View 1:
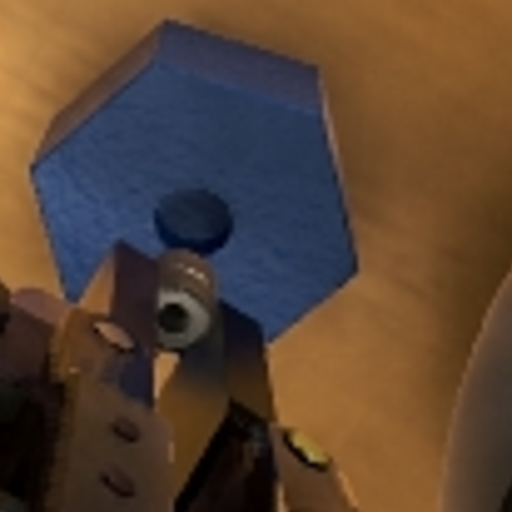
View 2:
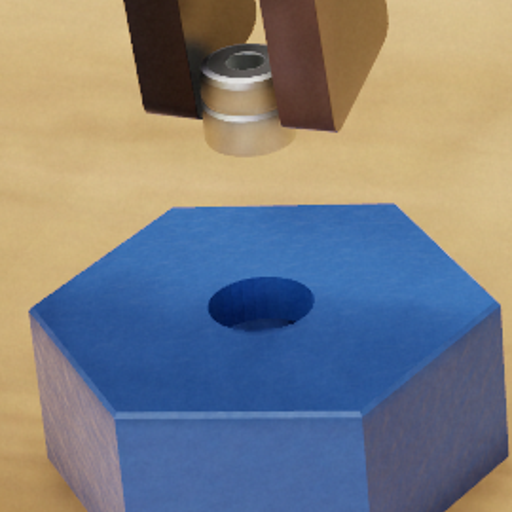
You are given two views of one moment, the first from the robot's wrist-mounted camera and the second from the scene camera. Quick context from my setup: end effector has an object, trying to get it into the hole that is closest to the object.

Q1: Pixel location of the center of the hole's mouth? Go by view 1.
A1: (193, 222)

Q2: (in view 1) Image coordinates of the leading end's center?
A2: (180, 282)

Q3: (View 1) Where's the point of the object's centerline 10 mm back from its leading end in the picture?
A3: (173, 319)

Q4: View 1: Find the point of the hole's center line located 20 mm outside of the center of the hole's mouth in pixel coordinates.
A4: (184, 284)

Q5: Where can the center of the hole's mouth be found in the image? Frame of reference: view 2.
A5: (260, 303)

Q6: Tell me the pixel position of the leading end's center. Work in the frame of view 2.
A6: (250, 136)

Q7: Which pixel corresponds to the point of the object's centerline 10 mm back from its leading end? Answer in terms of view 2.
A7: (245, 61)

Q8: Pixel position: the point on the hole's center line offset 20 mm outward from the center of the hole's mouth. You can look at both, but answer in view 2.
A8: (247, 161)

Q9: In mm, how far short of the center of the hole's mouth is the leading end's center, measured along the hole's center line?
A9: 25.0 mm

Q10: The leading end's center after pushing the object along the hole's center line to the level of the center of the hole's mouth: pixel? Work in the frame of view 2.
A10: (267, 316)

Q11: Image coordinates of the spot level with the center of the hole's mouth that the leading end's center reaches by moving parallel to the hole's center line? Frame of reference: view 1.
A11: (192, 204)

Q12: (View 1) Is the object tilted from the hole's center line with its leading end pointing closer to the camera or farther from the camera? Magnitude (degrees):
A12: 0 degrees

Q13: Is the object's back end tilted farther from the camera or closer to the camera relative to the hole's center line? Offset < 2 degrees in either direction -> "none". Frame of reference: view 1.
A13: none

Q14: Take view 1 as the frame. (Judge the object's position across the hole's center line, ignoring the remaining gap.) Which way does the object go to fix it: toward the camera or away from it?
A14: Away from the camera, 3.3 mm.

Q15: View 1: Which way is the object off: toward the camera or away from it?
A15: Toward the camera, 3.3 mm.

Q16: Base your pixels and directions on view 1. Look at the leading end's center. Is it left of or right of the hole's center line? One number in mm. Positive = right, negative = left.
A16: -0.7

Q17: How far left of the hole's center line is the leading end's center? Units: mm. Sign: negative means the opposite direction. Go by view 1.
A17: 0.7

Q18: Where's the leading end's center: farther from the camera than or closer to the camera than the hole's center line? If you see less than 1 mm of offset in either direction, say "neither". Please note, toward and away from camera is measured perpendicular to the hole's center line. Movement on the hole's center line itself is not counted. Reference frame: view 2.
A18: closer

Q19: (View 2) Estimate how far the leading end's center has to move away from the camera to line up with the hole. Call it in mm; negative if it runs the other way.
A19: 3.3
